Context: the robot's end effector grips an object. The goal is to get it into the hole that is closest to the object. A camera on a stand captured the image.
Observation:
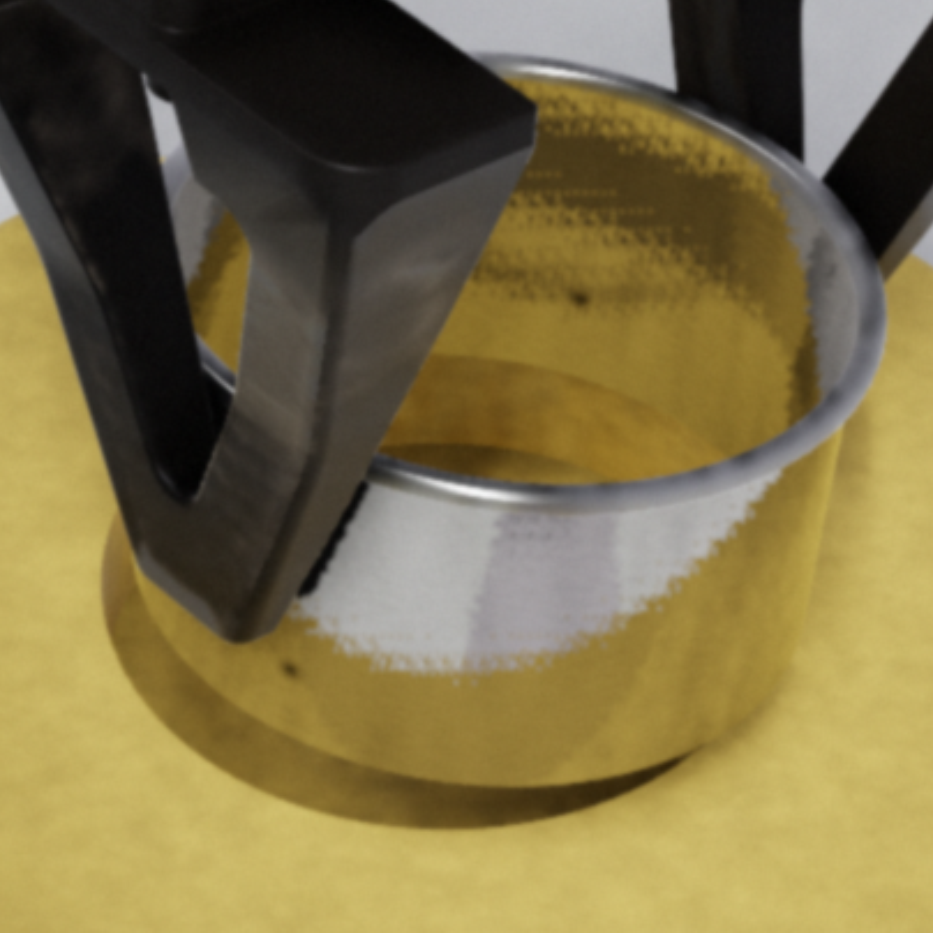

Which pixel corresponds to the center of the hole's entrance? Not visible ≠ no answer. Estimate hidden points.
[444, 574]

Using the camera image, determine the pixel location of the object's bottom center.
[471, 558]

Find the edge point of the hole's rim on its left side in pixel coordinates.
[101, 567]

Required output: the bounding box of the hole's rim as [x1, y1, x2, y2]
[100, 342, 783, 829]

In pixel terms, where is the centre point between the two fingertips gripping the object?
[497, 452]

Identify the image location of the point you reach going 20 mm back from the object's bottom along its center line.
[495, 395]

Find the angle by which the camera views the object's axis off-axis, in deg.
51°

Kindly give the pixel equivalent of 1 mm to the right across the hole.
10.3

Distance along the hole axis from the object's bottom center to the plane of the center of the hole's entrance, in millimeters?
5.4 mm

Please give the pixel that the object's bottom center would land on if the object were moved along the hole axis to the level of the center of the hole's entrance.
[470, 597]

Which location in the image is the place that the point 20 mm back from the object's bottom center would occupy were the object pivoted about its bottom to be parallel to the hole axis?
[475, 408]

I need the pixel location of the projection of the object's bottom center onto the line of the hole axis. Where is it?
[444, 535]

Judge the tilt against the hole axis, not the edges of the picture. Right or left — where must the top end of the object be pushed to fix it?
It must be pushed to the left.

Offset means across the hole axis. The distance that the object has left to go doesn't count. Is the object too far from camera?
No

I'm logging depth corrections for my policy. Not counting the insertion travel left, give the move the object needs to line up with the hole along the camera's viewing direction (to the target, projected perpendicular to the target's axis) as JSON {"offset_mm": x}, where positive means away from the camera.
{"offset_mm": 3.0}

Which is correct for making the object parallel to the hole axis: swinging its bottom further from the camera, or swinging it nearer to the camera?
further
